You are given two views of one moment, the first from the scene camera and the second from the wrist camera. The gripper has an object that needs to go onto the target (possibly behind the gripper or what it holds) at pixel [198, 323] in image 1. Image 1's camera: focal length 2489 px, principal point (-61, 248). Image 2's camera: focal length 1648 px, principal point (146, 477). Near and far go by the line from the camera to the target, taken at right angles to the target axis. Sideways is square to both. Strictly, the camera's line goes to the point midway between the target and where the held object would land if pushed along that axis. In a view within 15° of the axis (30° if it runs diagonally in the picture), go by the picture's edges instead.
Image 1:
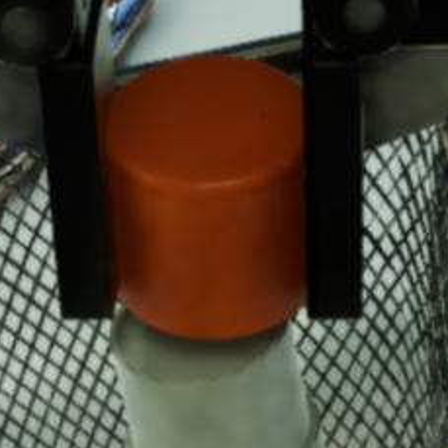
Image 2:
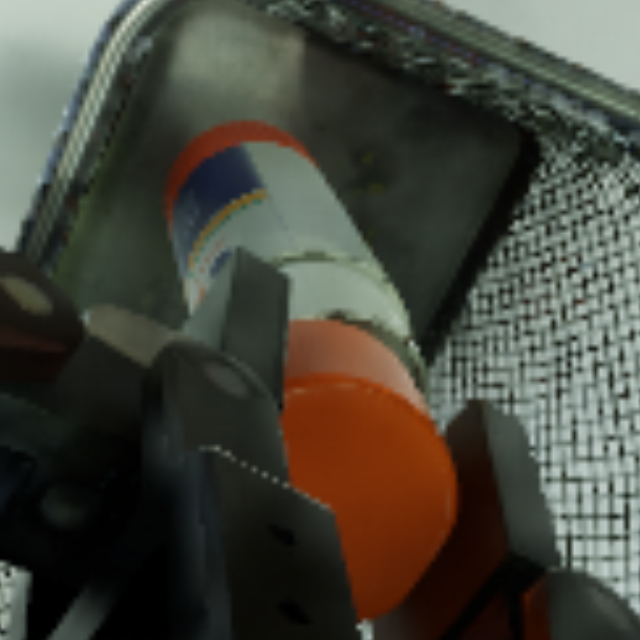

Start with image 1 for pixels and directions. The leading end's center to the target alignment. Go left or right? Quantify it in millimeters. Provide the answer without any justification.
3.8 mm left
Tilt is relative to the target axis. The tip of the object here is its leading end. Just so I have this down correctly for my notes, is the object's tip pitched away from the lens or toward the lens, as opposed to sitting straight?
Away
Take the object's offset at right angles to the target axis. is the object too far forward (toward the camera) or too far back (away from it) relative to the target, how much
too far back, 2.2 mm
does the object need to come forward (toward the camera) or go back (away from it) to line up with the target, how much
forward, 2.2 mm
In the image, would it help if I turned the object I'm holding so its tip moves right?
Yes
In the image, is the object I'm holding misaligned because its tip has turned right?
No
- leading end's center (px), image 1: (216, 267)
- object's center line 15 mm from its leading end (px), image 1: (211, 180)
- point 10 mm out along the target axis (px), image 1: (186, 265)
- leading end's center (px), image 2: (303, 435)
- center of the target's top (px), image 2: (332, 407)
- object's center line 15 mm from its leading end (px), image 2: (314, 476)
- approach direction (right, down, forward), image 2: [-0.06, -0.41, 0.91]
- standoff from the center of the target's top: 6.9 mm
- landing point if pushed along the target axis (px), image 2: (295, 412)
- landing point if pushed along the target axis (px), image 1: (224, 307)
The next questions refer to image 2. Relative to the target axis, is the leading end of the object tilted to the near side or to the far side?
far side
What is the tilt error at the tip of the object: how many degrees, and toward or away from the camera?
7.0° away from the camera
